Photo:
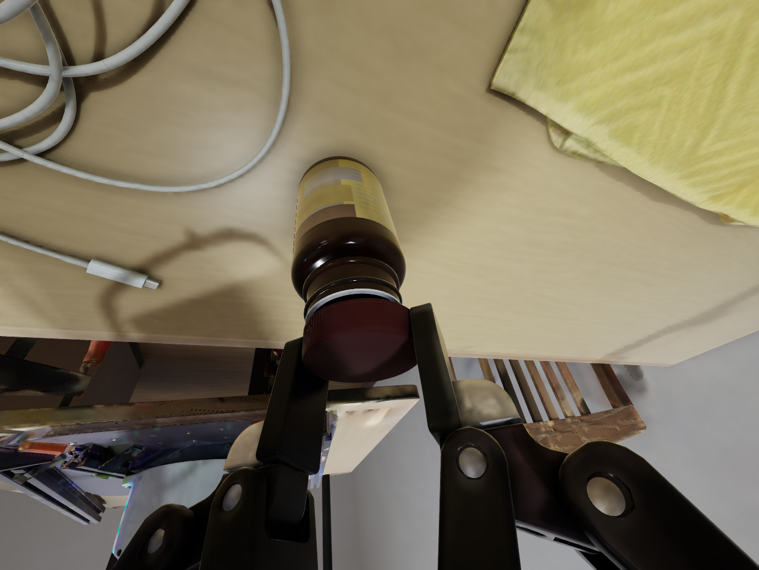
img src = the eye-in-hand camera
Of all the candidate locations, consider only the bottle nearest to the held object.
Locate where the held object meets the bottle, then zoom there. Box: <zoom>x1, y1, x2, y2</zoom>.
<zoom>270, 240, 460, 430</zoom>
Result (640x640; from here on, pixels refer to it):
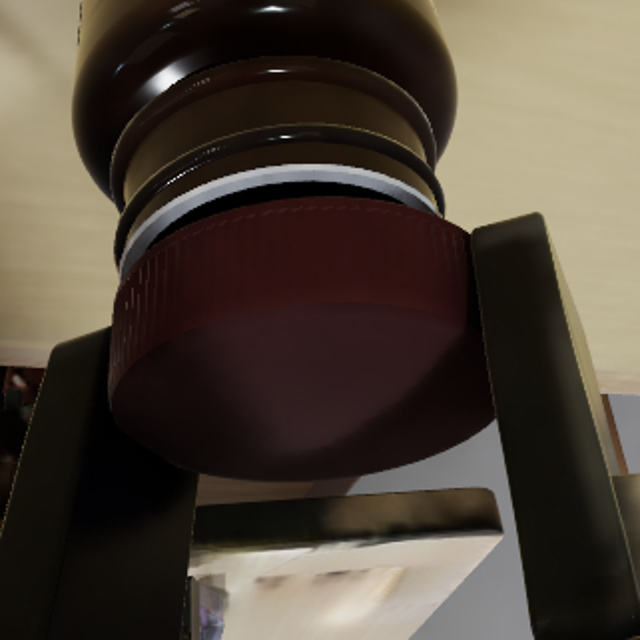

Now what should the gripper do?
Swing the held object's back end 4° right, pivoting on its leading end. Move the held object 1.9 mm left and 3.0 mm toward the camera. Then slide it straight on.

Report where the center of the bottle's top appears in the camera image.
(289,276)

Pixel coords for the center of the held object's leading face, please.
(312,313)

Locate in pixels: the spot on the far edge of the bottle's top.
(301,357)

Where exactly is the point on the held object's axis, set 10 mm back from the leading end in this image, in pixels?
(317,401)

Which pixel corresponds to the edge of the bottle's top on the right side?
(453,253)

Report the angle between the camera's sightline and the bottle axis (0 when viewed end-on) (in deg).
57°

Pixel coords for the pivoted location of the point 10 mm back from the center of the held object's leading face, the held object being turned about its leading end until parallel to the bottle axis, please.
(324,400)

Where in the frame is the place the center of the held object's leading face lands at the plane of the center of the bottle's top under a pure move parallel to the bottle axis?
(309,289)

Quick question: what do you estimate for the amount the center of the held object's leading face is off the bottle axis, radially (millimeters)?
3.6 mm
